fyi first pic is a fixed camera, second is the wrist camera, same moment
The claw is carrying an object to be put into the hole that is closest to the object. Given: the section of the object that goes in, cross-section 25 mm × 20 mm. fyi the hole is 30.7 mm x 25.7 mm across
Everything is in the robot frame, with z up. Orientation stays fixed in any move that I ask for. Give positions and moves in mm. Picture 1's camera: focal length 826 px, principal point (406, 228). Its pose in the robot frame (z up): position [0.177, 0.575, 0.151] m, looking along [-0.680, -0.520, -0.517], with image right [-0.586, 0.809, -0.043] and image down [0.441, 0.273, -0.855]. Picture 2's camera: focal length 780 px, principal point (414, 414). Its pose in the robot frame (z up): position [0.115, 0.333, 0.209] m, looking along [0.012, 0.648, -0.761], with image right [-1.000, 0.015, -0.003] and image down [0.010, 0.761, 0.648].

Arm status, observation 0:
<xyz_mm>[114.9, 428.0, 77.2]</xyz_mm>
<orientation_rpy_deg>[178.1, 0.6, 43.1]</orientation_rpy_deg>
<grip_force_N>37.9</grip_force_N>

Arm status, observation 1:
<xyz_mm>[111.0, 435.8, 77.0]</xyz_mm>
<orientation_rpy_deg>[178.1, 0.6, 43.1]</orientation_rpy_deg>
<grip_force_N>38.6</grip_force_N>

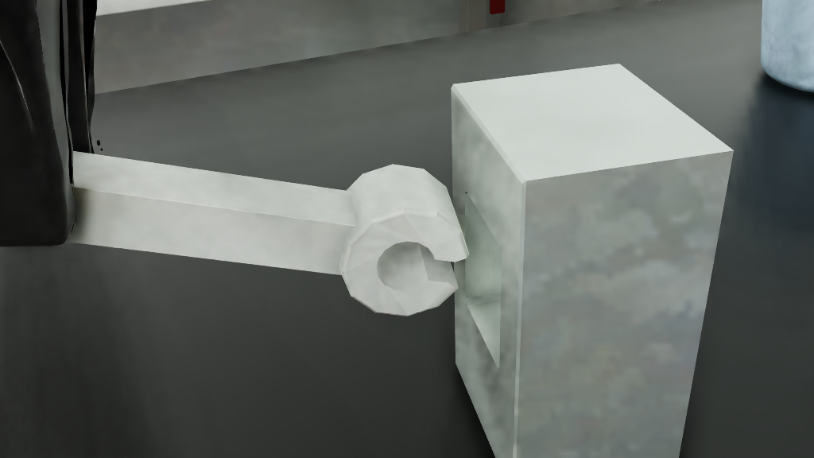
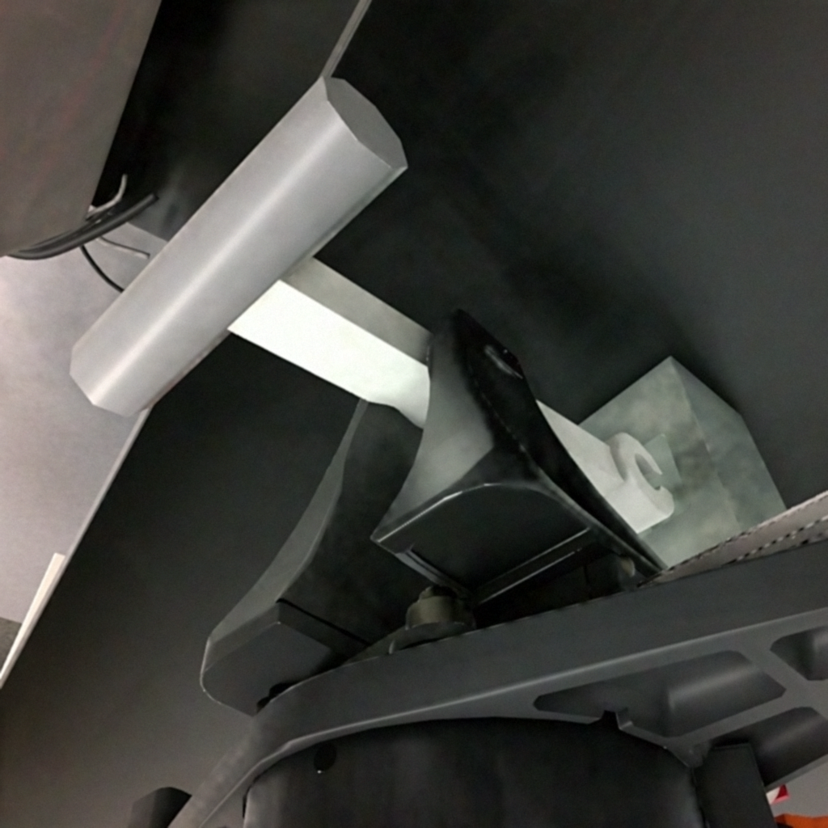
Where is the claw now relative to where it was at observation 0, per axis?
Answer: [-3.9, 7.8, -0.2]
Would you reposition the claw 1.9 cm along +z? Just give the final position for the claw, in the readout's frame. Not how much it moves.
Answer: [111.0, 435.8, 96.0]
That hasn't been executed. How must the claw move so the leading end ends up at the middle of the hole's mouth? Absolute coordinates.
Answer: [107.6, 440.1, 68.6]
